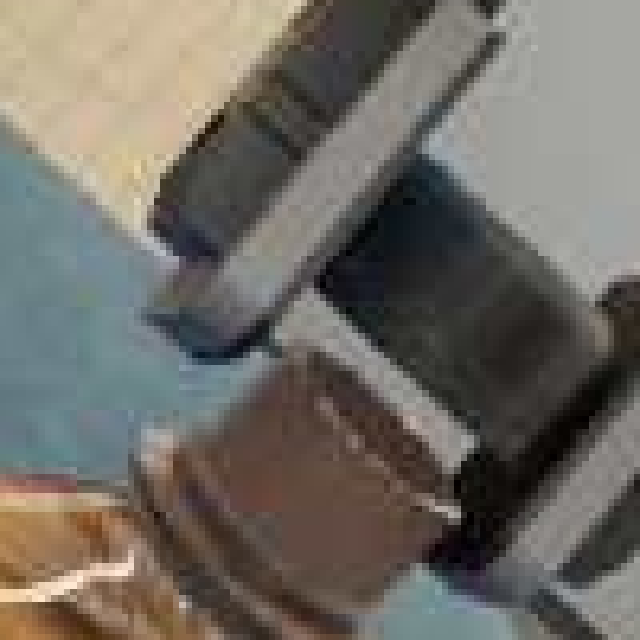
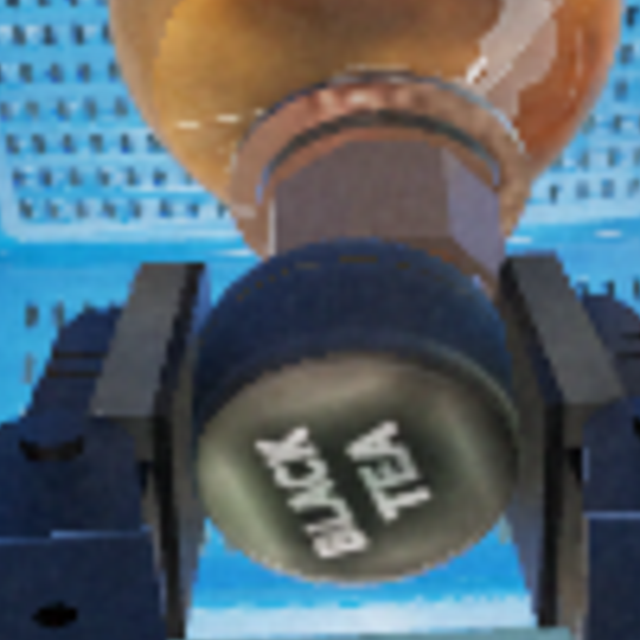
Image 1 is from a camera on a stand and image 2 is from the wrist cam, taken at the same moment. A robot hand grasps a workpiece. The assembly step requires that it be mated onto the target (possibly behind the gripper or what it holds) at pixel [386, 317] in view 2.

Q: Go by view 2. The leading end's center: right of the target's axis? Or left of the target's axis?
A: Left

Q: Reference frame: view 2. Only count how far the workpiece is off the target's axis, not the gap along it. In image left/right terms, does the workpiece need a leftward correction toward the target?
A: No
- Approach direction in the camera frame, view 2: [-0.02, -0.57, 0.82]
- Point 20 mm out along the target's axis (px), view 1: [526, 286]
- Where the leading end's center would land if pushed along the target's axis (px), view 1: [354, 404]
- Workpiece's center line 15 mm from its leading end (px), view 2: [356, 471]
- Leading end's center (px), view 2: [352, 365]

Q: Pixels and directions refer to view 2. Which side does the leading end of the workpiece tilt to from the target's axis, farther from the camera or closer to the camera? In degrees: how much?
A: Farther, 12 degrees
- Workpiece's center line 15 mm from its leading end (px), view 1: [500, 249]
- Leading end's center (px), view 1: [395, 364]
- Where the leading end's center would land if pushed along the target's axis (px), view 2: [350, 320]
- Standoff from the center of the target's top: 0.58 cm
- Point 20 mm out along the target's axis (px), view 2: [397, 484]
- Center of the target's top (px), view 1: [380, 427]
